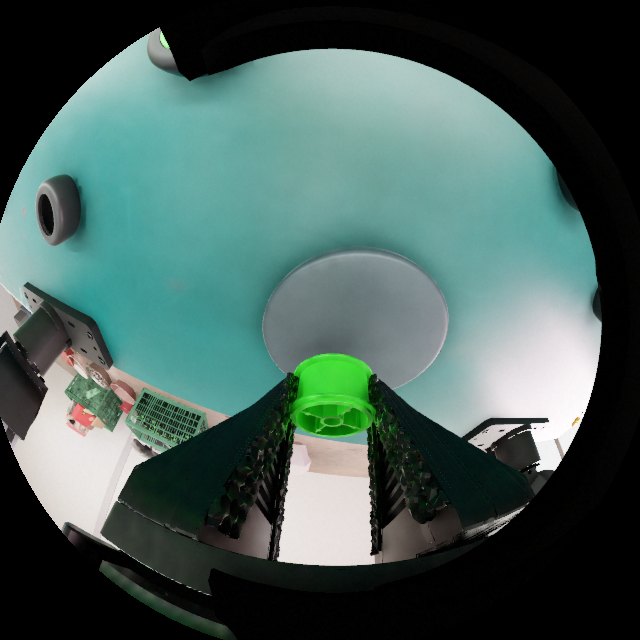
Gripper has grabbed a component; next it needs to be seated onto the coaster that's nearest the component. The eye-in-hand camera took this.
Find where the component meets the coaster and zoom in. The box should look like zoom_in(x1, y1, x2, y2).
zoom_in(180, 250, 490, 560)
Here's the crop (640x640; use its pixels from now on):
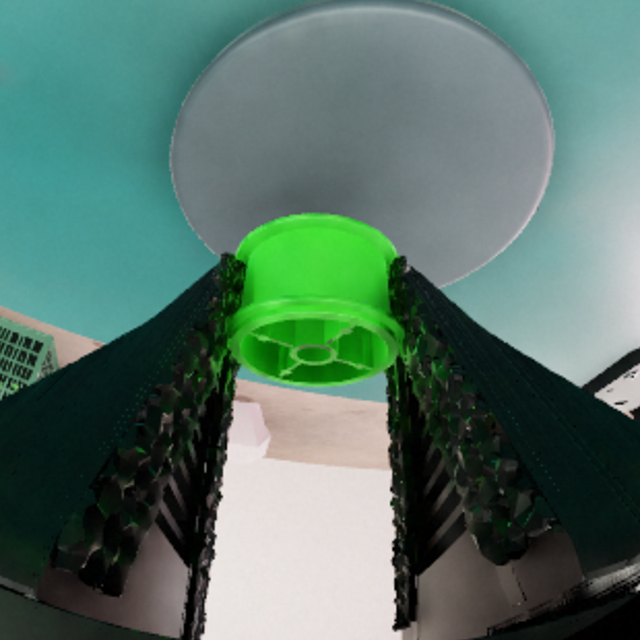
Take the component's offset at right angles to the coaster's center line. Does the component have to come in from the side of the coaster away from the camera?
No
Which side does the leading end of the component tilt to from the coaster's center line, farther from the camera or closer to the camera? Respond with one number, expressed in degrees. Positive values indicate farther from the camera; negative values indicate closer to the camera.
-1.1
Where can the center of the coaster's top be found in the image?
(367, 199)
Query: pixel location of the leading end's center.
(317, 263)
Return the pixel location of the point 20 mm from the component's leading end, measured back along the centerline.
(314, 347)
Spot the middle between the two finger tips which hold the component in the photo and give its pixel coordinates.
(315, 282)
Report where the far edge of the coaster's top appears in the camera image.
(365, 289)
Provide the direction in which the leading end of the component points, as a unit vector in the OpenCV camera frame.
[0.07, -0.62, 0.78]
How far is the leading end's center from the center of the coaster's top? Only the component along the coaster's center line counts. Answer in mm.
24 mm
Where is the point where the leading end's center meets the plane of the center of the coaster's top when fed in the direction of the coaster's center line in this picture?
(318, 186)
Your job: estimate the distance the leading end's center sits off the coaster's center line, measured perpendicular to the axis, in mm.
13 mm
